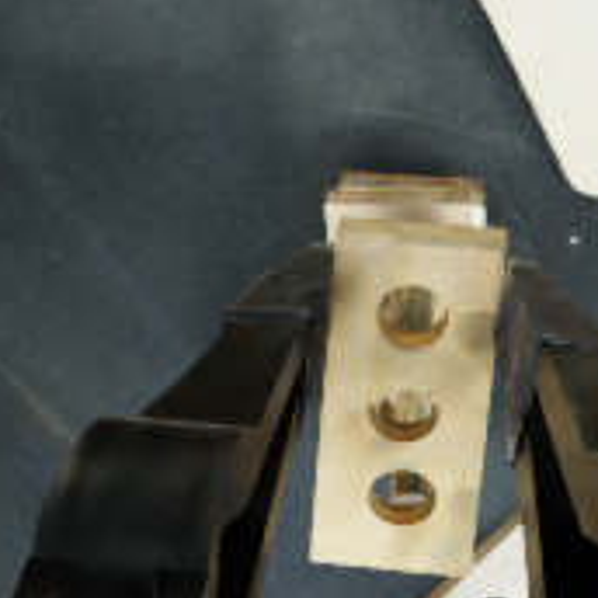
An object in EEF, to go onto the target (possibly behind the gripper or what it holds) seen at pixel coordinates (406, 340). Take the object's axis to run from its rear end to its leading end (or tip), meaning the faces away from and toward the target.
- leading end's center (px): (403, 395)
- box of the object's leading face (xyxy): [313, 214, 505, 555]
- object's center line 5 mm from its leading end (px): (402, 413)
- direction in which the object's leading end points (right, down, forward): [0.02, -0.34, 0.94]
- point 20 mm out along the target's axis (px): (401, 414)
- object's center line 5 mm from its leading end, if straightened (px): (402, 416)
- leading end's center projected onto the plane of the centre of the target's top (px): (411, 287)
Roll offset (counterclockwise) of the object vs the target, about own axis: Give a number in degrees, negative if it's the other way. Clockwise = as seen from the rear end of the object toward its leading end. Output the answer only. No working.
-5.9
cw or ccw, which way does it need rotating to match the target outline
ccw
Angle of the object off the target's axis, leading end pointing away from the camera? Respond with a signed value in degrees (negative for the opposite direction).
8.5
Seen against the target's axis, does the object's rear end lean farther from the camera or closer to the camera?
closer
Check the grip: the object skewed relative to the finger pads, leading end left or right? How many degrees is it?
Unclear from this view: probably between 6.0° left and 22.0° right. A closer look or another angle would help.
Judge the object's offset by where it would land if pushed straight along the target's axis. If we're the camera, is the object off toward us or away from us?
toward us
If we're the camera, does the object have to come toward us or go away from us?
away from us
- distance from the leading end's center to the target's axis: 14 mm
